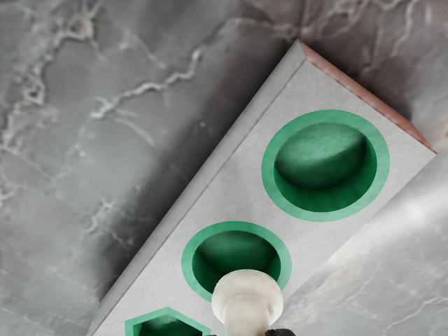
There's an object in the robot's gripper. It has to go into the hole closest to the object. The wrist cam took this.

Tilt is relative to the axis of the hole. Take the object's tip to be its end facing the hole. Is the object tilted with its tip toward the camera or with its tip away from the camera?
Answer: It's tilted 4° with its tip toward the camera.
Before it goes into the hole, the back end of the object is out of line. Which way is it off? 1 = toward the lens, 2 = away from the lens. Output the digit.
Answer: 2
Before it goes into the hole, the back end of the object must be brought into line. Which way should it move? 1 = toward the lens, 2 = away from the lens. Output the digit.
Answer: 1
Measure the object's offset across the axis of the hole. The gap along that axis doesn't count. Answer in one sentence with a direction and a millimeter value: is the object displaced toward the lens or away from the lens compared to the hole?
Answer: It is displaced 6 mm away from the lens.
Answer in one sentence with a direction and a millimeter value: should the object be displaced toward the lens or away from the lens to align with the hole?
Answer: It should be displaced 6 mm toward the lens.
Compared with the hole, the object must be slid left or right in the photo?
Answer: Left
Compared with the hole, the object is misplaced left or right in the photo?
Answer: Right
